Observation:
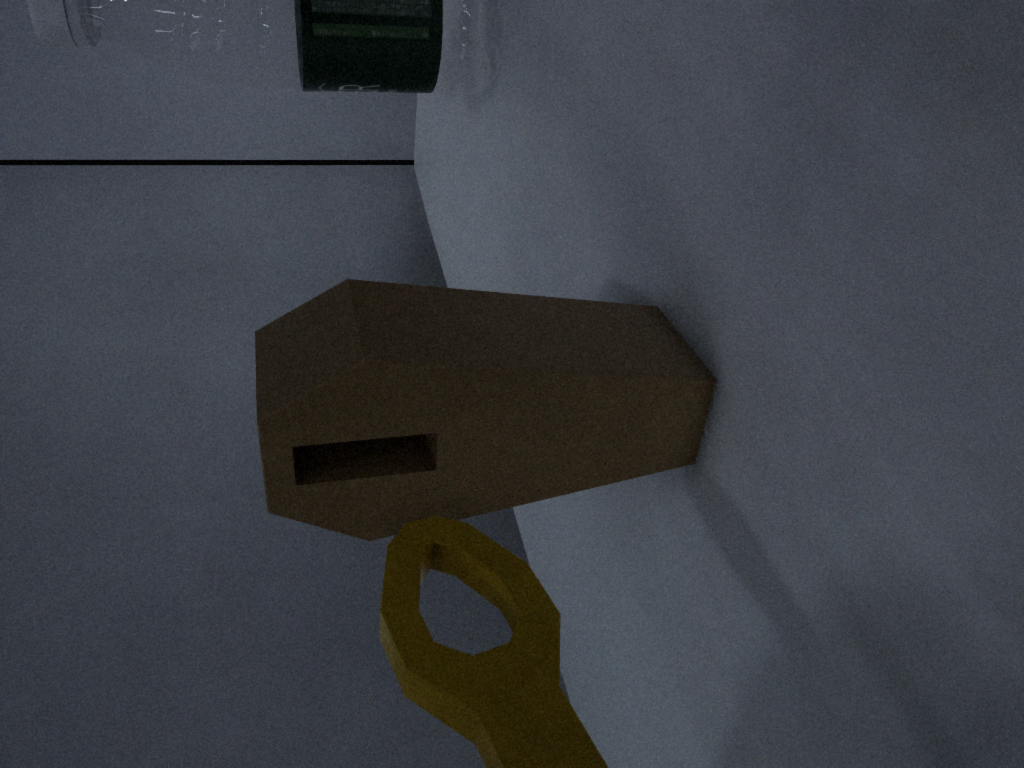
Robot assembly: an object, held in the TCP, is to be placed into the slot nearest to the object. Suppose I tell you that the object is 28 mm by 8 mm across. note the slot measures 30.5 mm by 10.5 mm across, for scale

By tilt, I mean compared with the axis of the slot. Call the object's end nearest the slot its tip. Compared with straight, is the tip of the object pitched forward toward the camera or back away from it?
The tip is pitched forward toward the camera.
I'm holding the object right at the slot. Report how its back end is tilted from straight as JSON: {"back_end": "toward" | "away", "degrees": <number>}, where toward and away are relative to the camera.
{"back_end": "away", "degrees": 5}
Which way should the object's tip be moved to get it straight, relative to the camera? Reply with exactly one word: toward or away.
away
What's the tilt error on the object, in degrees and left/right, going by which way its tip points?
12° left
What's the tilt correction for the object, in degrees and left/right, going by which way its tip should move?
12° right
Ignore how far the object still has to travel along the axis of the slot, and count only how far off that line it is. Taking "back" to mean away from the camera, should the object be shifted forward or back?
back
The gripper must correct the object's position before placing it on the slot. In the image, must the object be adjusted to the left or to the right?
To the left
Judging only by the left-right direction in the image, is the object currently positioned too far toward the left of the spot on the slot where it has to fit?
No
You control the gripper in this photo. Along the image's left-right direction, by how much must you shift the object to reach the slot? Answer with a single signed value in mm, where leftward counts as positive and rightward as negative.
+7.2 mm
